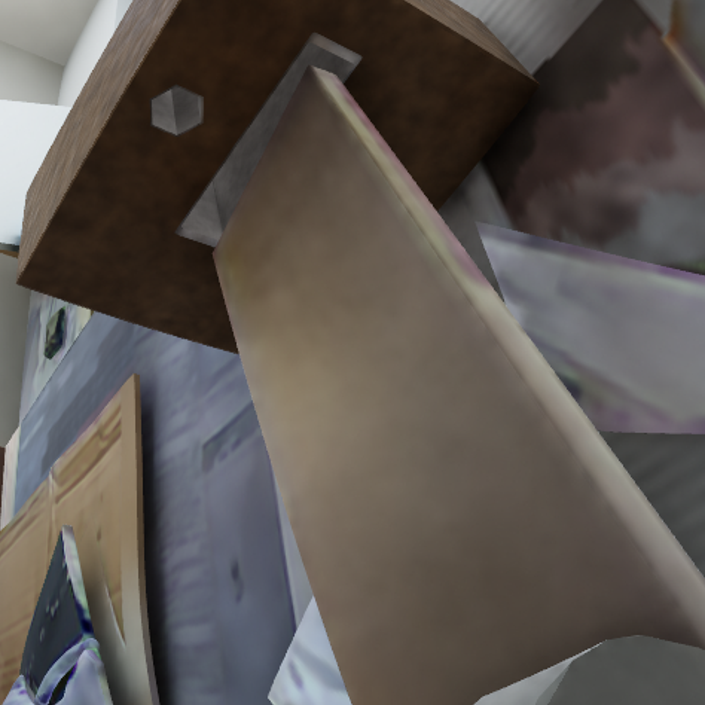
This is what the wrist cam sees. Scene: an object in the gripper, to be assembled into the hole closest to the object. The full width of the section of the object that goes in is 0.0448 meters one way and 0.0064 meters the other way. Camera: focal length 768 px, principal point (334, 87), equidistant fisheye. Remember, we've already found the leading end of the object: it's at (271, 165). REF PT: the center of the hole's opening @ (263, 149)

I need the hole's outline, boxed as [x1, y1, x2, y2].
[180, 40, 355, 243]
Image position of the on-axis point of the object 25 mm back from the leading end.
(302, 236)
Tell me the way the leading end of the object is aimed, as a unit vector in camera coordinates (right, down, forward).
[-0.28, -0.39, 0.87]
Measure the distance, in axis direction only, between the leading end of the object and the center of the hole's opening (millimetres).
2.9
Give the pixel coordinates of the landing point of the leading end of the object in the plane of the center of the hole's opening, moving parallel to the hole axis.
(268, 157)
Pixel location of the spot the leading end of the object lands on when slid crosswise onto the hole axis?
(265, 158)
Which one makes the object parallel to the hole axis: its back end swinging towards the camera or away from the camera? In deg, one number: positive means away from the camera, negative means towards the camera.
+6
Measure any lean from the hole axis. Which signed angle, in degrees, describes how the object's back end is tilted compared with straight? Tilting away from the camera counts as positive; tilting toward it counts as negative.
-6°
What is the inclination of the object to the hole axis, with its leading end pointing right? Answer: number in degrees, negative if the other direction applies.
-4
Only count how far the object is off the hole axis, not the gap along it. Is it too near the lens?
No
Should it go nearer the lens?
Yes
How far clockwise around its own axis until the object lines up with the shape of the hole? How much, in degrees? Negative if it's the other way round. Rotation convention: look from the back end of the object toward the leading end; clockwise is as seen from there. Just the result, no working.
+5
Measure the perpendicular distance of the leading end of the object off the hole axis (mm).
2.2
